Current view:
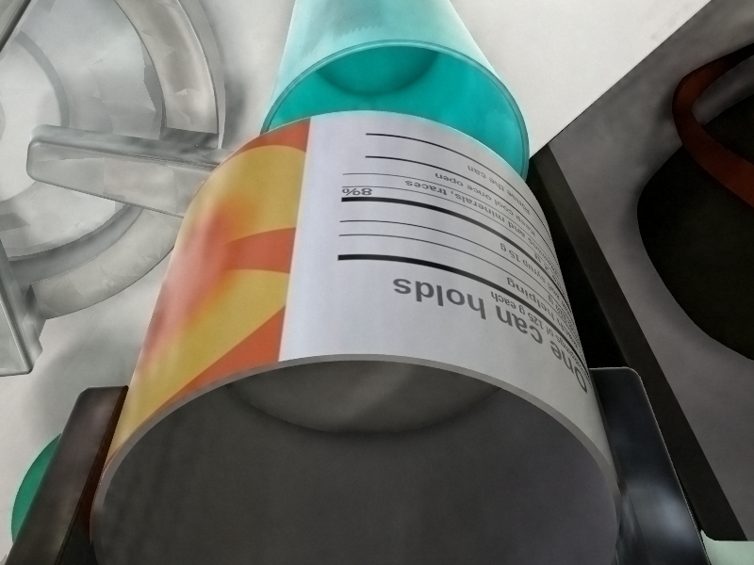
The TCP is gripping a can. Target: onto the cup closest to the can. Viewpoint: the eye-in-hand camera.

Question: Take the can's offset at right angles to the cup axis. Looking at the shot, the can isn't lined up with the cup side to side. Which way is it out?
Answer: Left
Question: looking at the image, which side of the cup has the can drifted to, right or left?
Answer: left
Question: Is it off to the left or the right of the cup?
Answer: left
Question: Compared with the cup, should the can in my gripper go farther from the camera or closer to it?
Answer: It should go closer to the camera.
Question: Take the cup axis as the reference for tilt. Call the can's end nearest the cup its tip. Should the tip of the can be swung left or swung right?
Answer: It should be swung left.
